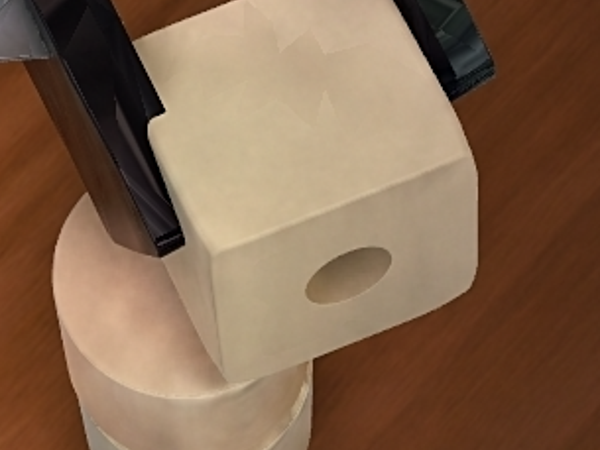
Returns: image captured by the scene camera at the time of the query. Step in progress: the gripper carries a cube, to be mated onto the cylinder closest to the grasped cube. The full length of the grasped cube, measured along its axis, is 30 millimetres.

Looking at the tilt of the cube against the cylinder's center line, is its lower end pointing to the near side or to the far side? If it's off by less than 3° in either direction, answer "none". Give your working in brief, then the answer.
Lower end at (301, 243)
20 mm back along its center line: (293, 148)
If it were straight, that would be at (305, 186)
The difference has a component of 40.1 px to the far side
At about 9.03 px/mm, that's 40.1 / 9.03 = 4.4 mm
Its top leans asin(4.4 / 20) = 13° that way, so its lower end points to the near side
Answer: Near side

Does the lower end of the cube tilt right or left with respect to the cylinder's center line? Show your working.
Lower end at (301, 243)
20 mm back along its center line: (293, 148)
If it were straight, that would be at (305, 186)
The difference has a component of 12.4 px left
At about 9.56 px/mm, that's 12.4 / 9.56 = 1.3 mm
Its top leans asin(1.3 / 20) = 4° that way, so its lower end points right
Answer: Right

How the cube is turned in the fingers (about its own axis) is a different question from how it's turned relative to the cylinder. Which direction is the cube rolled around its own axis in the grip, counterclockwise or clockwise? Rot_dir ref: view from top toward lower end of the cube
Clockwise

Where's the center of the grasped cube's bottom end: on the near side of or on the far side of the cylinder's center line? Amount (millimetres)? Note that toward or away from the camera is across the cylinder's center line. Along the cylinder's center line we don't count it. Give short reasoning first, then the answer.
Lower end at (301, 243), cylinder at (181, 273)
Gap along the axis ≈ 6.5 mm
Pushed straight on, it lands at (300, 261)
Its miss has a component of 14.0 px to the far side
Scale that way ≈ 8.57 px/mm
Offset = 14.0 / 8.57 = 1.6 mm
Answer: Far side, 1.6 mm

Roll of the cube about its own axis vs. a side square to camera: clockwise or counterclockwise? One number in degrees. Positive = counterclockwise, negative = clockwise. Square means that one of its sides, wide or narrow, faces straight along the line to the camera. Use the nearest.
19

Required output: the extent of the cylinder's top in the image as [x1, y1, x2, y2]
[52, 151, 311, 397]

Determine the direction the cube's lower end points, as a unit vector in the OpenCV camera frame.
[0.10, 0.53, 0.84]

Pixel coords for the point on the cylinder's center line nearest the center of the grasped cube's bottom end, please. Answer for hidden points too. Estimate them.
(180, 256)
